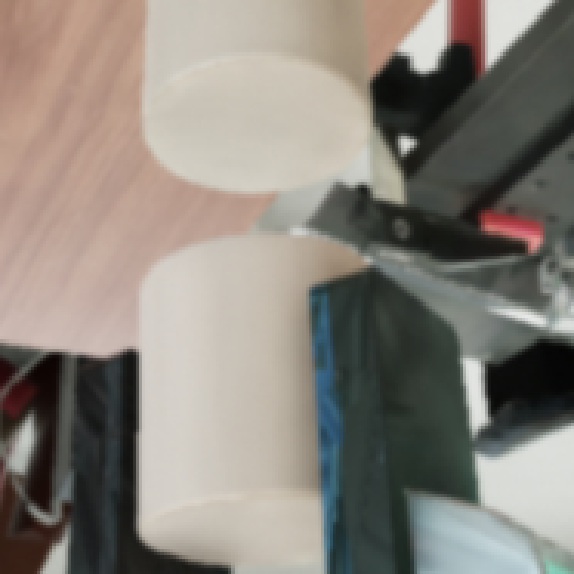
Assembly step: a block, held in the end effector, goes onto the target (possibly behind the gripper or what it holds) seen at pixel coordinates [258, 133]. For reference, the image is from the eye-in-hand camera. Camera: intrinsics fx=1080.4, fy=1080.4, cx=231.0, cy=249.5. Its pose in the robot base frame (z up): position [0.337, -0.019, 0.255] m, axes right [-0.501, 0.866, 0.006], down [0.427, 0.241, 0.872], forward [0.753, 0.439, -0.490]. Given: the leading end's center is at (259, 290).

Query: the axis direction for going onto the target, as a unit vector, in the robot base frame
[0.00, 0.00, -1.00]

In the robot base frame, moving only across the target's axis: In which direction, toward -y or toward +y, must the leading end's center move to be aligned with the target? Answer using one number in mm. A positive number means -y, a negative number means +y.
+3

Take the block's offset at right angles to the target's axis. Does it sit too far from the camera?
Yes.

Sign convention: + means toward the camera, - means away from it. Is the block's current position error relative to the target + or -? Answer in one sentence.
The error is -.

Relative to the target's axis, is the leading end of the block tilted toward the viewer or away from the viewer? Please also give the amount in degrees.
0 deg

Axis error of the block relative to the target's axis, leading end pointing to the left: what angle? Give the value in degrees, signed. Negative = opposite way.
+1

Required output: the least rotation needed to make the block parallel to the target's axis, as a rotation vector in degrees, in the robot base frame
[1, 1, 0]

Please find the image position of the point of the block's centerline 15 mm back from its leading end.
(264, 407)

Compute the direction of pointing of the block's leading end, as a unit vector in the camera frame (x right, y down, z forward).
[-0.03, -0.87, 0.49]

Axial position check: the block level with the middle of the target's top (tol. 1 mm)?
No

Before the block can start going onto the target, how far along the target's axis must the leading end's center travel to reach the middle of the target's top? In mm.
18 mm

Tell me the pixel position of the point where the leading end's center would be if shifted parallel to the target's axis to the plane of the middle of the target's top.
(256, 165)

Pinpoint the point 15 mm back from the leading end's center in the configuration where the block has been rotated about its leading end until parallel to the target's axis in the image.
(261, 407)
